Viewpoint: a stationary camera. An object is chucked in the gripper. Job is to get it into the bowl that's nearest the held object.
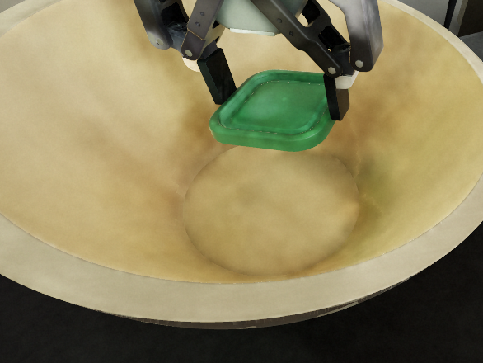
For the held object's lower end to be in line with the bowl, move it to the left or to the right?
left

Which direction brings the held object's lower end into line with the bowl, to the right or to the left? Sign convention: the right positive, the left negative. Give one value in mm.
-3.9

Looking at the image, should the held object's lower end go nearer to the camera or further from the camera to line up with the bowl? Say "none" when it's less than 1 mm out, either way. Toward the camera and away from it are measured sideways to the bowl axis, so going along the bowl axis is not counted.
nearer

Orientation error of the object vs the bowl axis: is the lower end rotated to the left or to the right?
right

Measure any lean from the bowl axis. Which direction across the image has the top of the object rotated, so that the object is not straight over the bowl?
Left

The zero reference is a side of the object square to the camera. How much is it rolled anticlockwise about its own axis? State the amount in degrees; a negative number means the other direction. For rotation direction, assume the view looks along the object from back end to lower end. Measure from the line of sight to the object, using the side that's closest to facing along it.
-35

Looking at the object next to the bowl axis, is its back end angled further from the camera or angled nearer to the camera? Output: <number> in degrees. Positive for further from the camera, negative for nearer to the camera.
4

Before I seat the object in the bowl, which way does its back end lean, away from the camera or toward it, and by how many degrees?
Away from the camera, by 4 degrees.
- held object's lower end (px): [284, 110]
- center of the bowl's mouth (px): [279, 134]
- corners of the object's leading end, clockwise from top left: [259, 77], [356, 84], [317, 155], [200, 141]
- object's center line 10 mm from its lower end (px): [281, 99]
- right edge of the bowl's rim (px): [435, 130]
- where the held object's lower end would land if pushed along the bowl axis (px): [284, 122]
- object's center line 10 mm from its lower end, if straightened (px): [284, 99]
